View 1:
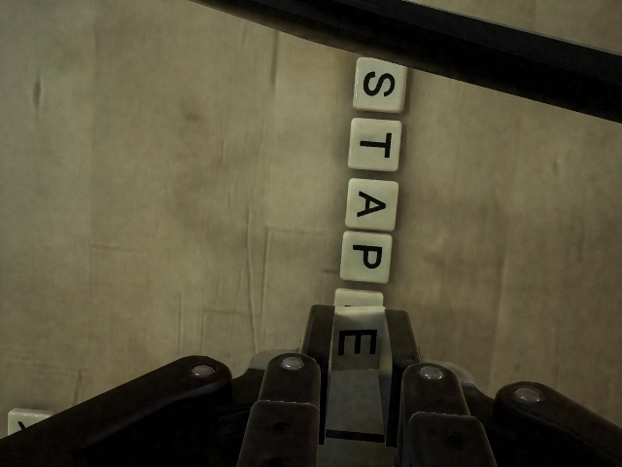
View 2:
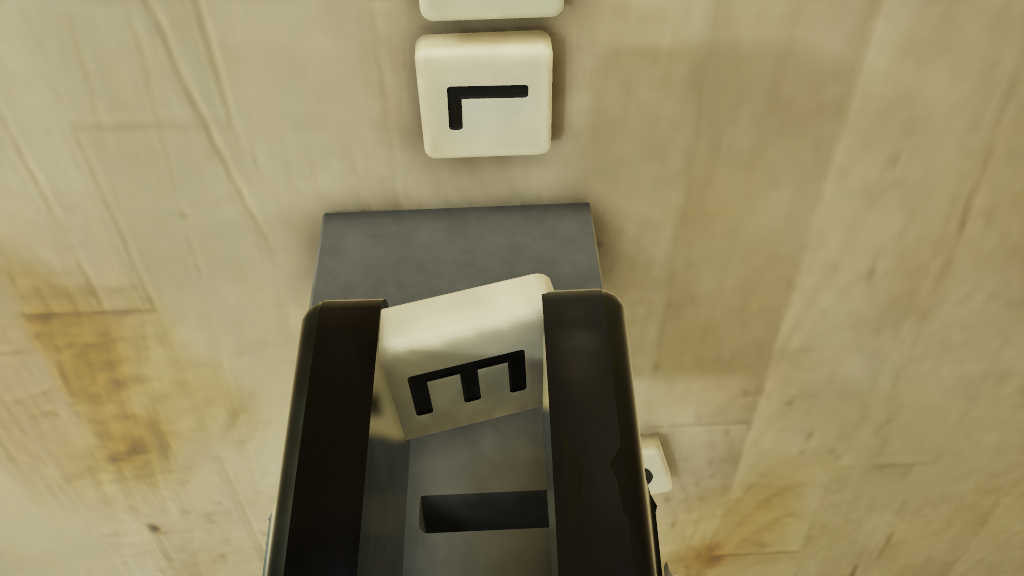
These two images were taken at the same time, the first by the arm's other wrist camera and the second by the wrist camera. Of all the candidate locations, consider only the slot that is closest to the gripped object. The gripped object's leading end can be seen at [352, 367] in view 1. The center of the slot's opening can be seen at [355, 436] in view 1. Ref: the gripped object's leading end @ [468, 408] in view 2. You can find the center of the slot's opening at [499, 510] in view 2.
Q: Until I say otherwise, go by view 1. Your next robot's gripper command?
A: Swing the gripped object's tail end 9° away from the viewer, pivoting on its leading end. Turn it 12° clockwise, as seen from its tail end. Move the gripped object 3 mm to the right. Then slide it straight in.
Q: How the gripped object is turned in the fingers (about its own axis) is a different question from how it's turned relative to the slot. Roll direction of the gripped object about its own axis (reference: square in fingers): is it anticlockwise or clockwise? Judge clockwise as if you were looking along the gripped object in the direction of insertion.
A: Anticlockwise
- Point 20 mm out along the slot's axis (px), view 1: [361, 372]
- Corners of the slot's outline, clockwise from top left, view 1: [323, 429], [387, 435], [389, 443], [323, 437]
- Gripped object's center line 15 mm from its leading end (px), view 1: [356, 321]
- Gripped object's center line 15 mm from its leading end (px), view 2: [457, 335]
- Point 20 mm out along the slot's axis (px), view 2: [494, 415]
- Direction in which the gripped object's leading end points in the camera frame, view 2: [0.03, 0.56, 0.83]
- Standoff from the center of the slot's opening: 21 mm
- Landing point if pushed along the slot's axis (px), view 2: [476, 511]
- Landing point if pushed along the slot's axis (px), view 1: [346, 435]
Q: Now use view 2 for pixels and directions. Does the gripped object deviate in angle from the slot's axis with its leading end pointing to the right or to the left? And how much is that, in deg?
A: Right, 1°
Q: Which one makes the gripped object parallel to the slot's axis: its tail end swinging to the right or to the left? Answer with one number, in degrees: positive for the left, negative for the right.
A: -1
